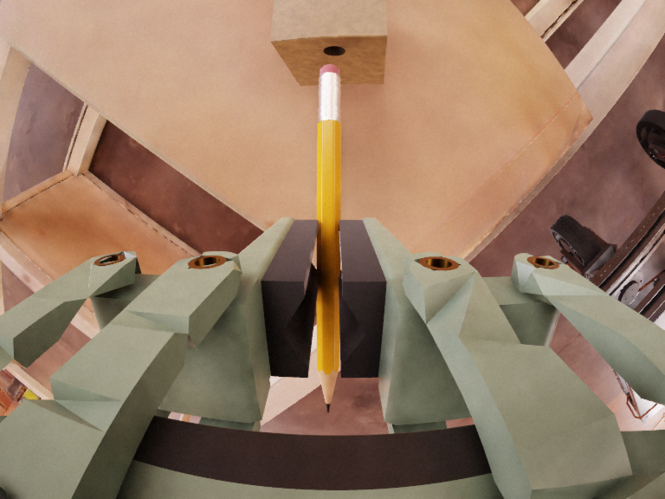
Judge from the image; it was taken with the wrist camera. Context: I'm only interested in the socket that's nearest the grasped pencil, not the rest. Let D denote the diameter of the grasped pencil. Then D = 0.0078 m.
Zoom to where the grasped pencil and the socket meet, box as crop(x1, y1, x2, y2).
crop(280, 0, 430, 150)
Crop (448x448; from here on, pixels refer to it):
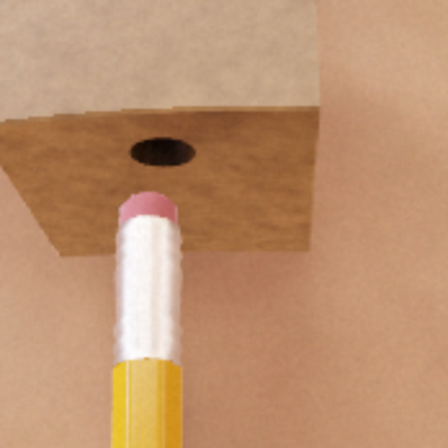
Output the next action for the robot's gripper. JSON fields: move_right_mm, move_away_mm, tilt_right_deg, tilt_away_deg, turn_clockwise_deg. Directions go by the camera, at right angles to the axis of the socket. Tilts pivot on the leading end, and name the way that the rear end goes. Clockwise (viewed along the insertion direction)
{"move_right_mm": 1.5, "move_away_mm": 5.4, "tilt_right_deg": -1, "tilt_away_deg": 5, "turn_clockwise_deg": 0}
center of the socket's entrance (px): (162, 152)
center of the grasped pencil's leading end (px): (148, 201)
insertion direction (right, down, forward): [0.02, -0.99, -0.14]
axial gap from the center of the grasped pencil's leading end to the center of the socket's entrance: 10 mm
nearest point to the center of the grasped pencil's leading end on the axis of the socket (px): (161, 219)
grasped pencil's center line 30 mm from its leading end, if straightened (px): (144, 441)
